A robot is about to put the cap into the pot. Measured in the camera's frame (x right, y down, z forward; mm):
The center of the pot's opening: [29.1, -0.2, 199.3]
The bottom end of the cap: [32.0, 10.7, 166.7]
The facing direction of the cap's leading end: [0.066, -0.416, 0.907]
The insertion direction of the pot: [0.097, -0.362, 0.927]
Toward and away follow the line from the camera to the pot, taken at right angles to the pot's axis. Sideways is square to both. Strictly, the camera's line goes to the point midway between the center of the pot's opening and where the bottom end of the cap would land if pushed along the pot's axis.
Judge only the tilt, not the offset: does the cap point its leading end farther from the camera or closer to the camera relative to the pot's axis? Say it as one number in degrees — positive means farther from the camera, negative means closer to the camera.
-4
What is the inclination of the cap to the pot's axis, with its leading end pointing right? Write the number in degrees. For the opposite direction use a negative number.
-1
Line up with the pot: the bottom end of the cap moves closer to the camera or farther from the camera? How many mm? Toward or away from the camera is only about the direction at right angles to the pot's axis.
1 mm farther
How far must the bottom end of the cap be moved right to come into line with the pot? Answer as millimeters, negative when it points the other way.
-6
